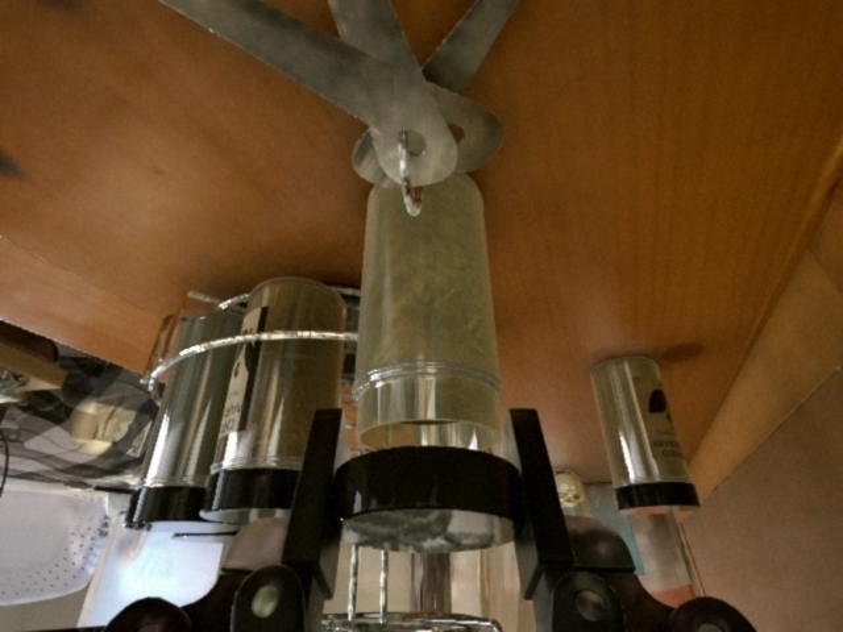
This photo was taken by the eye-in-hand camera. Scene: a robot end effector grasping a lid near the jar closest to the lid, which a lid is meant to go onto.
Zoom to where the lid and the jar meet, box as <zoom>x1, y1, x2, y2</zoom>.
<zoom>290, 280, 580, 570</zoom>
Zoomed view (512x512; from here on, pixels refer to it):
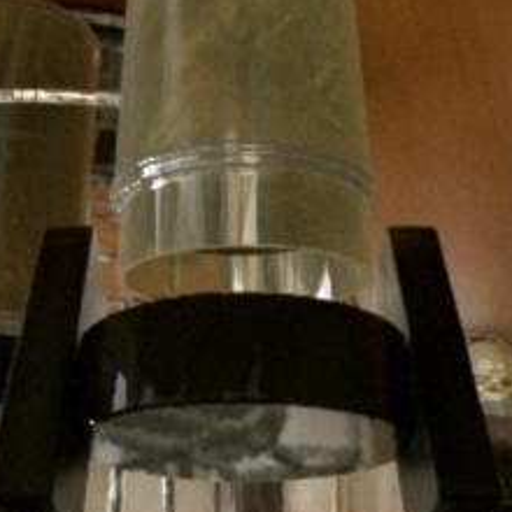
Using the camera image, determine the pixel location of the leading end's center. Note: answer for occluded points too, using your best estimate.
(242, 352)
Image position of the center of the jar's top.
(244, 282)
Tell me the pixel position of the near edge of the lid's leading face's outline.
(242, 289)
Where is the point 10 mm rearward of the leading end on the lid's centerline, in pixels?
(243, 430)
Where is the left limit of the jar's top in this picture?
(116, 283)
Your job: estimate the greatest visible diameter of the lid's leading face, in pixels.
327 px
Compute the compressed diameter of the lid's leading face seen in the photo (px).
107 px
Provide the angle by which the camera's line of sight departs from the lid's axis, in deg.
72°
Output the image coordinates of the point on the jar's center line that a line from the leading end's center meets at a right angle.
(245, 364)
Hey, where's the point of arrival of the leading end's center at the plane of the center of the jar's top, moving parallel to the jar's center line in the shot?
(241, 265)
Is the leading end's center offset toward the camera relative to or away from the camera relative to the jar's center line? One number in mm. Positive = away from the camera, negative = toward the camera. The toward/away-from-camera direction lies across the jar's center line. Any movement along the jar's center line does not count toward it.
-10
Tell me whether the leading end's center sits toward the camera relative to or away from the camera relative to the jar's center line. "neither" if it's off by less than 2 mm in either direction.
Toward
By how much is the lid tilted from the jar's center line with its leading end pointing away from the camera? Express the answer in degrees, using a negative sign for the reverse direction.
8
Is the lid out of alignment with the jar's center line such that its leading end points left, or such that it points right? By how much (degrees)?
0°
